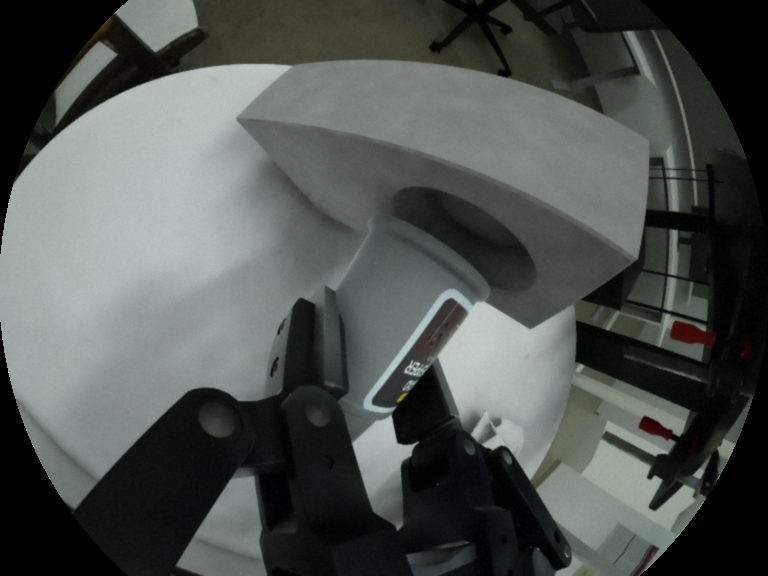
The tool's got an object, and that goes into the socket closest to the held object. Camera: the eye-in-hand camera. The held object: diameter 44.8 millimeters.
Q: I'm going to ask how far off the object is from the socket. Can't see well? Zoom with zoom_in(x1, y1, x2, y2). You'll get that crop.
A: zoom_in(270, 110, 570, 410)
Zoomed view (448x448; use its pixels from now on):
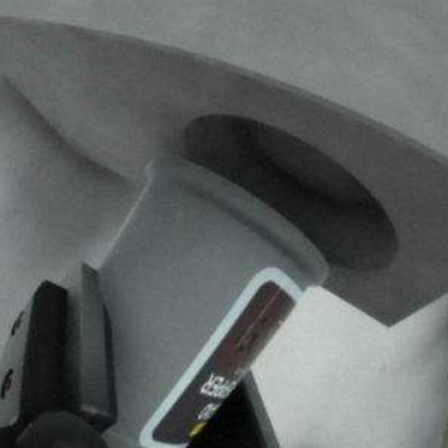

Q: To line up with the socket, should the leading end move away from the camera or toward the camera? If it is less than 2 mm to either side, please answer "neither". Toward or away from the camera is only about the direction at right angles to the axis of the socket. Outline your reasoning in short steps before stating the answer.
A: Leading end at (241, 215), socket at (285, 201)
Gap along the axis ≈ 3.2 mm
Pushed straight in, it lands at (249, 203)
Its miss has a component of 21.4 px away from the camera
Scale that way ≈ 1.69 px/mm
Offset = 21.4 / 1.69 = 12.7 mm
=> Toward

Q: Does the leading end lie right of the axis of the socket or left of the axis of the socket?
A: Left

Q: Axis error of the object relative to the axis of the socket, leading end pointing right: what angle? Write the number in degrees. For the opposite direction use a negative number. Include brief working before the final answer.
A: Leading end at (241, 215)
30 mm back along its center line: (162, 330)
If it were straight, that would be at (163, 332)
The difference has a component of 2.3 px left
At about 4.73 px/mm, that's 2.3 / 4.73 = 0.5 mm
Its tail end leans asin(0.5 / 30) = 1° that way, so its leading end points right
=> 1

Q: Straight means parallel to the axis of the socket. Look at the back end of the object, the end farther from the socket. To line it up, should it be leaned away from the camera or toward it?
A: Toward it
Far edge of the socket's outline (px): (263, 229)
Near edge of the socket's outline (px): (323, 152)
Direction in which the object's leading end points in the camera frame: [0.57, -0.82, -0.02]
